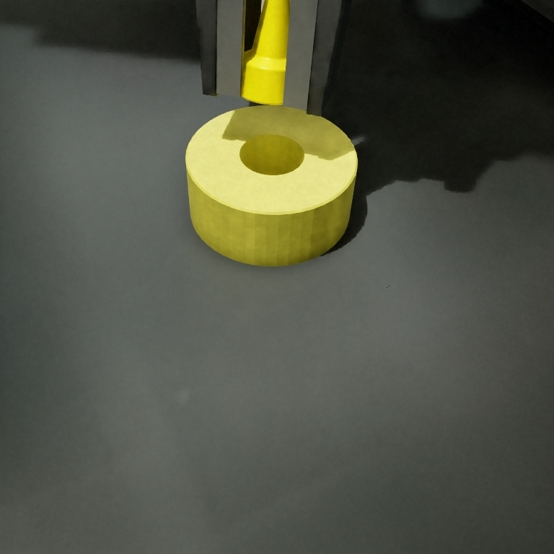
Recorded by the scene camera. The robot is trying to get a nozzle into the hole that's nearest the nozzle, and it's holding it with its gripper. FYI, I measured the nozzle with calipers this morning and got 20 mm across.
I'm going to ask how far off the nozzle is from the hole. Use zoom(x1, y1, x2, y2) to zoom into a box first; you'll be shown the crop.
zoom(100, 0, 400, 300)
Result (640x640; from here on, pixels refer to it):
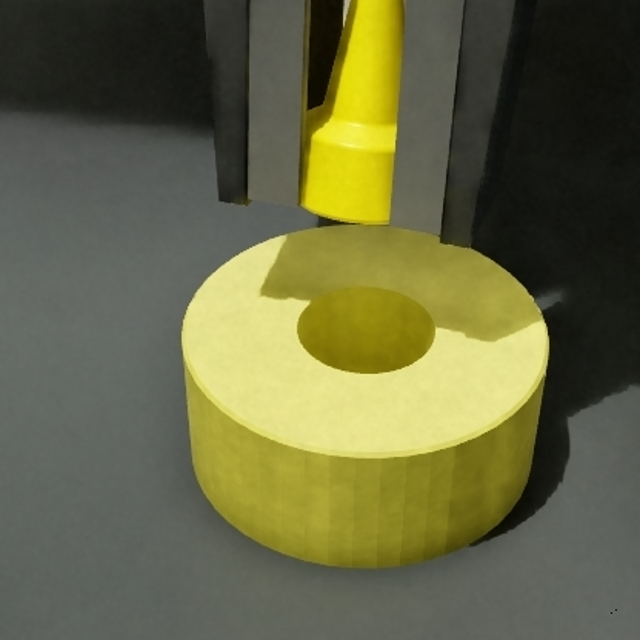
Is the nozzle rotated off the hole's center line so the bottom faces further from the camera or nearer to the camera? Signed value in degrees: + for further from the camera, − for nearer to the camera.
-13.8
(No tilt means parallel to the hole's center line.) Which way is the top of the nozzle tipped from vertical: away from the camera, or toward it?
away
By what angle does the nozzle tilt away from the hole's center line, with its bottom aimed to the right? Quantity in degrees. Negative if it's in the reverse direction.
-3.2
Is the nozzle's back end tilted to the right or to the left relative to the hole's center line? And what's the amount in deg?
3.2° right
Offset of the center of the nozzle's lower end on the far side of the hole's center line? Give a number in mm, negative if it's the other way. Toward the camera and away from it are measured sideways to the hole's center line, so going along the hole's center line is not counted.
9
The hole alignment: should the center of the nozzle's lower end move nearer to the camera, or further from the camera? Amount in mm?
9 mm nearer
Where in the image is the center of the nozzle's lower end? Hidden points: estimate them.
[360, 201]
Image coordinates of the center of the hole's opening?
[366, 328]
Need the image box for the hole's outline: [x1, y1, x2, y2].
[297, 286, 435, 373]
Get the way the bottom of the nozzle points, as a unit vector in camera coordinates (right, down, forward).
[-0.09, 0.82, 0.57]
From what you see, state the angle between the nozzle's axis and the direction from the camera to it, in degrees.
70.5
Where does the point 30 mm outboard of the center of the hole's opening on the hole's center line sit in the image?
[372, 153]
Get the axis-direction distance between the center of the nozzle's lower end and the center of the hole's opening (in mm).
17
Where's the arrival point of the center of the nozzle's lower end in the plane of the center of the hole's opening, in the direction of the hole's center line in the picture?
[357, 293]
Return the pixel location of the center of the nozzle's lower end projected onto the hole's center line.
[369, 236]
